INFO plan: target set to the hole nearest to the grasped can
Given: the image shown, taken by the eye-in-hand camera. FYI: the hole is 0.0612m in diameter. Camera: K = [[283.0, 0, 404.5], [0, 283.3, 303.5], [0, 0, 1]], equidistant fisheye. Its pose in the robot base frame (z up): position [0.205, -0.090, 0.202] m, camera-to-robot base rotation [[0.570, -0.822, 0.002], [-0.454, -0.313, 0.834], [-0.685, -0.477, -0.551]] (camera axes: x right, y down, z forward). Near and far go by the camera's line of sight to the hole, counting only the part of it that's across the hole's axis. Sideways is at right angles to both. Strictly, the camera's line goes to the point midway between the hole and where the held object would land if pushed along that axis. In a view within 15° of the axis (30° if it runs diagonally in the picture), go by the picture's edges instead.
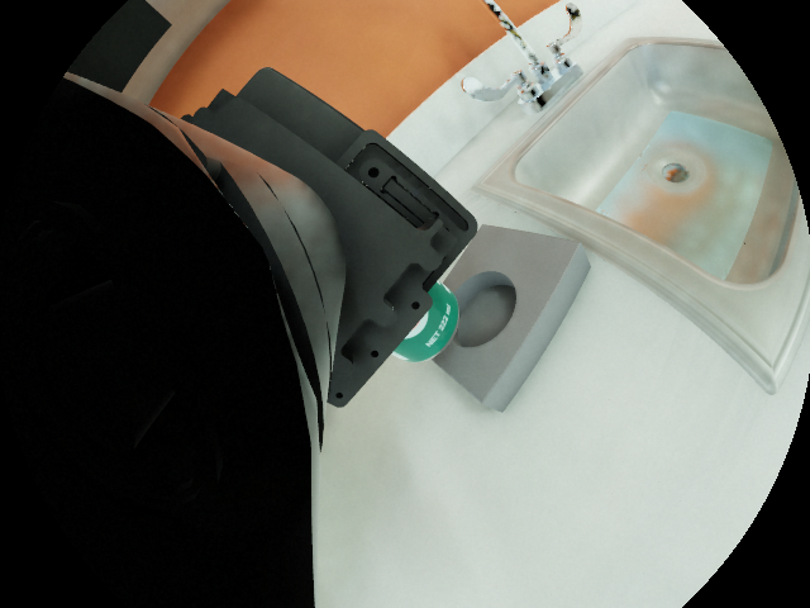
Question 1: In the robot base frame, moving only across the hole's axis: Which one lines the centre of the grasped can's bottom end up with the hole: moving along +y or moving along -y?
-y
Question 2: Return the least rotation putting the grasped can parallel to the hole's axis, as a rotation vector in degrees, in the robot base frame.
[-1, 0, 0]
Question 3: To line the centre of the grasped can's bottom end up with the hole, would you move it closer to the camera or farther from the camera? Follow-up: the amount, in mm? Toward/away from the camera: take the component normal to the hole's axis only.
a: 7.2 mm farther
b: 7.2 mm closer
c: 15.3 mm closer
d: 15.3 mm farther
b
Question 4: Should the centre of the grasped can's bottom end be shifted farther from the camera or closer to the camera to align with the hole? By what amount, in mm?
Closer, 7.2 mm
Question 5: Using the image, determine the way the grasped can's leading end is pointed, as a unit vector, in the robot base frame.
[0.01, 0.01, -1.00]
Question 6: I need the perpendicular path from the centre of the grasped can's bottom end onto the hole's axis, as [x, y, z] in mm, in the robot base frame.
[30.7, -9.8, 0.0]
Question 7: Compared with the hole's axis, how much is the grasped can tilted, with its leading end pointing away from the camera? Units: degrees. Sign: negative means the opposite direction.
+1
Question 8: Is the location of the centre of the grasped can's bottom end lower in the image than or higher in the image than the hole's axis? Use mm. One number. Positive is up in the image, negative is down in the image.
-31.4
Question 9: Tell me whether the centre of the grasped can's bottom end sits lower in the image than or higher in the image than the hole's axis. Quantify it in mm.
Lower, 31.4 mm
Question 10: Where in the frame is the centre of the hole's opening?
(477, 307)
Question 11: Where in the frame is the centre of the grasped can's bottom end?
(430, 327)
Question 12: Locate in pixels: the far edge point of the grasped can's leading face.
(415, 313)
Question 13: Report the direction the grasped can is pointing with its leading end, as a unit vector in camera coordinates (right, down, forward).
[0.69, 0.47, 0.56]
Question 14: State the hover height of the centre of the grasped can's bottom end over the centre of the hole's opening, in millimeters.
16.9 mm
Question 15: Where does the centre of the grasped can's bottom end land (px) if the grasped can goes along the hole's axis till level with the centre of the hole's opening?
(445, 337)
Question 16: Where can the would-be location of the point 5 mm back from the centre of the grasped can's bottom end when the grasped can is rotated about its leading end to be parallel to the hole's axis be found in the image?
(426, 324)
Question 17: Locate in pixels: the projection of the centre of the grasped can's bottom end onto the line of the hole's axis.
(464, 295)
